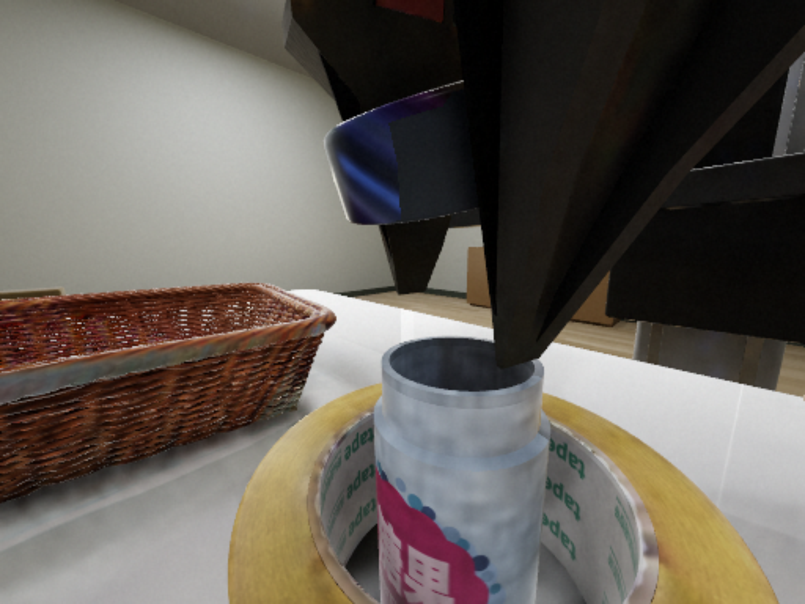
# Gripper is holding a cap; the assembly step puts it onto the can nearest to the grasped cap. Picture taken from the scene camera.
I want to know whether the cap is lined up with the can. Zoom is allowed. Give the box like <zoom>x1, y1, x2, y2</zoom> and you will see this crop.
<zoom>280, 10, 720, 450</zoom>
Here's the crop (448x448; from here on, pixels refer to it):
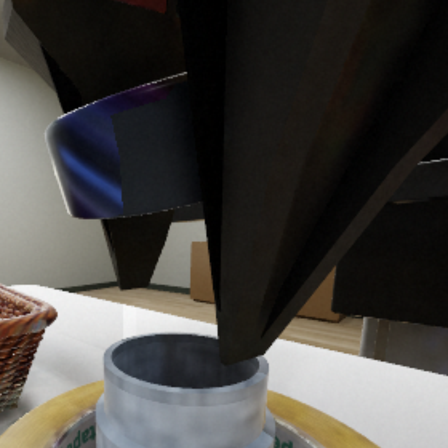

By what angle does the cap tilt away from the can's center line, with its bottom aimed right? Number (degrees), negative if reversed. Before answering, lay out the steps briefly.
Bottom at (172, 185)
10 mm back along its center line: (165, 136)
If it were straight, that would be at (173, 137)
The difference has a component of 7.9 px left
At about 4.66 px/mm, that's 7.9 / 4.66 = 1.7 mm
Its back end leans asin(1.7 / 10) = 10° that way, so its bottom points right
=> 10

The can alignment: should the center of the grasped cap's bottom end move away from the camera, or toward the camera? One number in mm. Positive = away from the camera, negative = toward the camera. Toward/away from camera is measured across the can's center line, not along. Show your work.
Bottom at (172, 185), can at (182, 354)
Gap along the axis ≈ 40.8 mm
Pushed straight on, it lands at (170, 355)
Its miss has a component of 1.1 px toward the camera
Scale that way ≈ 1.44 px/mm
Offset = 1.1 / 1.44 = 0.8 mm
=> 0.8

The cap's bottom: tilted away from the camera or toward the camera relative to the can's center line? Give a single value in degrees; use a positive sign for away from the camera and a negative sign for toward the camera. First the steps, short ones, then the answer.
If it were straight, the cap would be seen about 100° from end-on
It's seen about 82° from end-on
Its back end leans 100 - 82 = 18° toward the camera, so its bottom points away from the camera
=> 18
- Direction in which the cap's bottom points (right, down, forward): [0.23, 0.87, 0.44]
